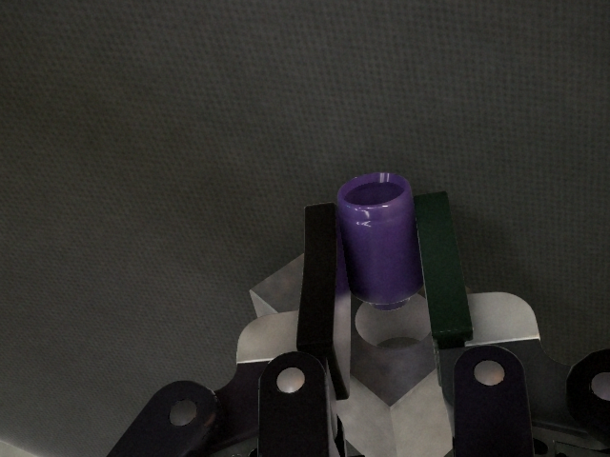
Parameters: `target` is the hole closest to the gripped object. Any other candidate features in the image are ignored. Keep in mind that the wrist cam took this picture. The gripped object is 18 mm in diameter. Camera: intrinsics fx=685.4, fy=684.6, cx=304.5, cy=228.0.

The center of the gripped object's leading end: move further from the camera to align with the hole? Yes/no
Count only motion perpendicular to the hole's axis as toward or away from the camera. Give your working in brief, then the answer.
Leading end at (389, 298), hole at (394, 318)
Gap along the axis ≈ 3.7 mm
Pushed straight in, it lands at (390, 309)
Its miss has a component of 8.8 px further from the camera
Scale that way ≈ 3.16 px/mm
Offset = 8.8 / 3.16 = 2.8 mm
Answer: no
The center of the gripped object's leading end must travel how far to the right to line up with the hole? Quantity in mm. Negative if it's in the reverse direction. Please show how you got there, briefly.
Leading end at (389, 298), hole at (394, 318)
Gap along the axis ≈ 3.7 mm
Pushed straight in, it lands at (390, 309)
Its miss has a component of 2.5 px to the left
Scale that way ≈ 4.27 px/mm
Offset = 2.5 / 4.27 = 0.6 mm
Answer: 0.6
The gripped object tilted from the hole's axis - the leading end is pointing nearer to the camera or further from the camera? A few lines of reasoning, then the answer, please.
Leading end at (389, 298)
20 mm back along its center line: (378, 227)
If it were straight, that would be at (380, 235)
The difference has a component of 9.1 px further from the camera
At about 2.99 px/mm, that's 9.1 / 2.99 = 3.0 mm
Its tail end leans asin(3.0 / 20) = 9° that way, so its leading end points nearer to the camera
Answer: nearer
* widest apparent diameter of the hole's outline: 80 px
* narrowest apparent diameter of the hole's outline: 59 px
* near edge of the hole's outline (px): (398, 348)
